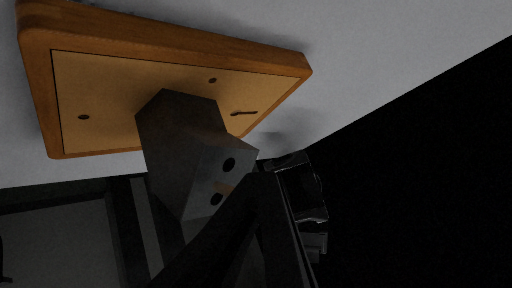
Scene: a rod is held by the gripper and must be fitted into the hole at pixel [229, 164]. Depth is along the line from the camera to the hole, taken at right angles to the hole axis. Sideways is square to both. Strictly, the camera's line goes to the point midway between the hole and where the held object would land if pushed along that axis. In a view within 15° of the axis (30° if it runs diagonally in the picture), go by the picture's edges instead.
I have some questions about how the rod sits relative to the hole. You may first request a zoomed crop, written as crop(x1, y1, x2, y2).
crop(160, 140, 260, 240)
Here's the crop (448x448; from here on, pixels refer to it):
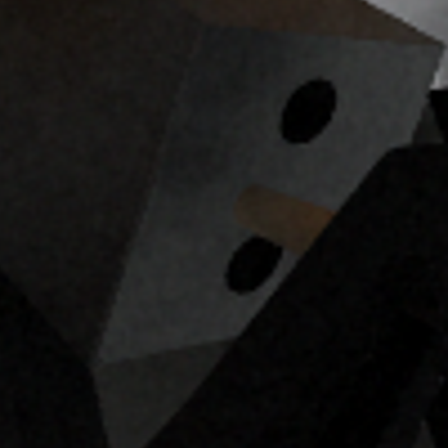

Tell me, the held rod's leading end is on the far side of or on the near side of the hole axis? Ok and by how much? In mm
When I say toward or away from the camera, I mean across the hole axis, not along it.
6.0 mm to the near side

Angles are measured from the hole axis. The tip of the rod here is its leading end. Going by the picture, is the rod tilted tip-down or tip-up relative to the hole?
tip-down

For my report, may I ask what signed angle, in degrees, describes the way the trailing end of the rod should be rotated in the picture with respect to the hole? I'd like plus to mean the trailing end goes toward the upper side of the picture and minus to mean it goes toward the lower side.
-11°

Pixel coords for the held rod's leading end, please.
(249, 205)

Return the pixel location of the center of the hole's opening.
(309, 111)

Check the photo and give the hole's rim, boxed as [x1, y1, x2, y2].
[279, 78, 337, 144]

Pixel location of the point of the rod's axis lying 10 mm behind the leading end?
(311, 231)

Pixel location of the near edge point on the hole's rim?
(290, 95)

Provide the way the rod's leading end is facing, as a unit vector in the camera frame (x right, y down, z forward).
[-0.77, -0.18, 0.61]

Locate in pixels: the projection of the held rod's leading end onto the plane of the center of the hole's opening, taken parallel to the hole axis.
(217, 179)
